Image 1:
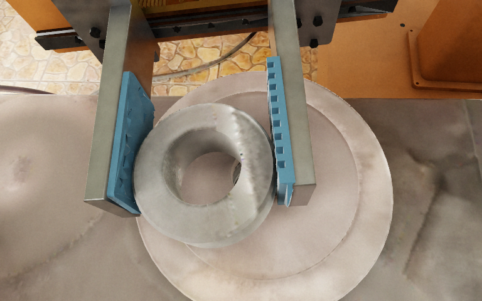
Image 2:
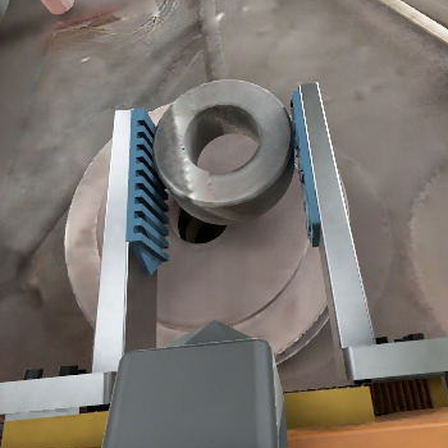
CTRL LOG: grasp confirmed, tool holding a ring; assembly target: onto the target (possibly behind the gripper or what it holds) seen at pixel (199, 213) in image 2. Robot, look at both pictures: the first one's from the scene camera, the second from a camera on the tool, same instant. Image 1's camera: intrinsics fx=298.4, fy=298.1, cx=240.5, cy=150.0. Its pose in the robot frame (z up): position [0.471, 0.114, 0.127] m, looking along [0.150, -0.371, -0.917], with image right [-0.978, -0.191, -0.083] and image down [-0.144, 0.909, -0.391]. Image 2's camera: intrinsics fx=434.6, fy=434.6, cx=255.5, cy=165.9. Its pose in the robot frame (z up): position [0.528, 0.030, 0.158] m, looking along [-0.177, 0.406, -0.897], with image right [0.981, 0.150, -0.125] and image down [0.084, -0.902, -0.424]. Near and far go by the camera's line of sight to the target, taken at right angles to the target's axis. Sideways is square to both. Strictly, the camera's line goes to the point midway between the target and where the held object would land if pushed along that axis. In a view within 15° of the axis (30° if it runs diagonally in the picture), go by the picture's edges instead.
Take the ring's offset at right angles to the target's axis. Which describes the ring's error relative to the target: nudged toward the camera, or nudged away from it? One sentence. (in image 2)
It's nudged away from the camera.
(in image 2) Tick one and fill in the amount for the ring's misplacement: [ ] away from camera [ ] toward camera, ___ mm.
Away from camera, 2.0 mm
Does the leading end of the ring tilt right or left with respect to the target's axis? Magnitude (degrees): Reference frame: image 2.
Left, 1 degree
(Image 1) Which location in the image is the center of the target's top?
(258, 172)
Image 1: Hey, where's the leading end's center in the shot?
(214, 183)
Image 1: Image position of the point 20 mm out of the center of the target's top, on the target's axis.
(257, 154)
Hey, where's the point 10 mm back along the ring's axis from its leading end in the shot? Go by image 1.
(208, 173)
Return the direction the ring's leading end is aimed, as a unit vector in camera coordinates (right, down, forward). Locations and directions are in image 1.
[0.10, 0.39, 0.92]
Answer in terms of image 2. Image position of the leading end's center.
(230, 163)
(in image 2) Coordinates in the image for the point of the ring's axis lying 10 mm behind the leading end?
(225, 149)
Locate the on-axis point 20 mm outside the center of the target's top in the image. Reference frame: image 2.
(184, 193)
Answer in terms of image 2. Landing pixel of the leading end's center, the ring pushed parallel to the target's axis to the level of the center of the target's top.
(239, 185)
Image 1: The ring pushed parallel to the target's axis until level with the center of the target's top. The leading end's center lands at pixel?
(221, 196)
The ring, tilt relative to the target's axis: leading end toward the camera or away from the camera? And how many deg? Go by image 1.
0 degrees
